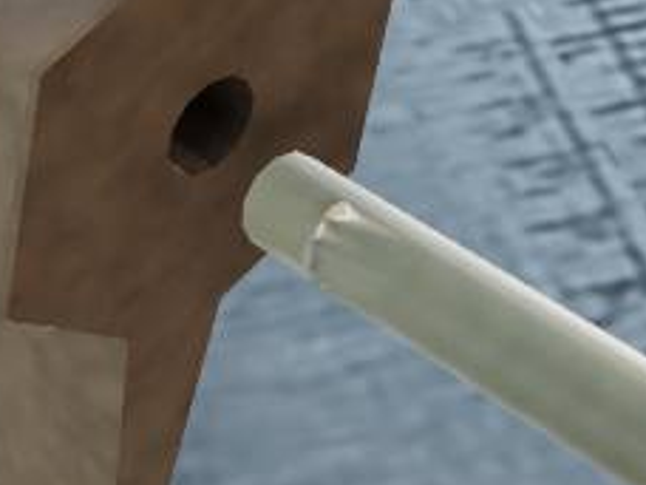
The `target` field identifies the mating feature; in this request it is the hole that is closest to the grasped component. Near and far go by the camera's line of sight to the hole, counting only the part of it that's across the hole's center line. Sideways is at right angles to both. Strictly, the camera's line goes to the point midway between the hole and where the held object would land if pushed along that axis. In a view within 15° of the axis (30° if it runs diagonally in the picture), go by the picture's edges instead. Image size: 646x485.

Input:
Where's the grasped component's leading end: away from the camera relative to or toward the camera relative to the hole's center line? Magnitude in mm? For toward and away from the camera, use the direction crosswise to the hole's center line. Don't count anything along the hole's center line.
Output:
toward, 3.9 mm

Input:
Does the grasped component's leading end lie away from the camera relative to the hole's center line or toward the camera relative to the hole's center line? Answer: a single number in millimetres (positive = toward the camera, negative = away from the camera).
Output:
3.9

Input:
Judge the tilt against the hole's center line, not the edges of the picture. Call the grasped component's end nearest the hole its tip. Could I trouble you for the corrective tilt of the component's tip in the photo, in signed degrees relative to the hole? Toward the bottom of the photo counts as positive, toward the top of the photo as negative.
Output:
-4°

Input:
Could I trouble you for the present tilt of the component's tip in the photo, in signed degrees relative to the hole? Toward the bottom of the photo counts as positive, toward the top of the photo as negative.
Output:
+4°

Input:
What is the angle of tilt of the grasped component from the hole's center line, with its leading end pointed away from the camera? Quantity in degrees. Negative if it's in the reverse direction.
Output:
10

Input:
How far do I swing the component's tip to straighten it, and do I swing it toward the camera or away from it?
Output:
10°, toward the camera

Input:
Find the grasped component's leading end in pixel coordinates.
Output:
[282, 200]

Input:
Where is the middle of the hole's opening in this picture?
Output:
[211, 126]

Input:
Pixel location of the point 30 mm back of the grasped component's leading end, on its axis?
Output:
[596, 396]

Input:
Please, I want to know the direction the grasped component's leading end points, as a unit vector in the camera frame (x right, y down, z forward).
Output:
[-0.54, -0.31, 0.79]

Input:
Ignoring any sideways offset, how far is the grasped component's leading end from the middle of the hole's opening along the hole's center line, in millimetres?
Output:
11.1 mm

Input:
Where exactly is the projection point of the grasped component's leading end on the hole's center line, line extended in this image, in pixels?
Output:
[314, 202]

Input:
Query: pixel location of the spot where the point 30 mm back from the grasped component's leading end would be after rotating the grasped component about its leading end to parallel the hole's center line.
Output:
[611, 445]

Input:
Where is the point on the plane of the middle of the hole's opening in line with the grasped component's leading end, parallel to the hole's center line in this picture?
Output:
[178, 123]
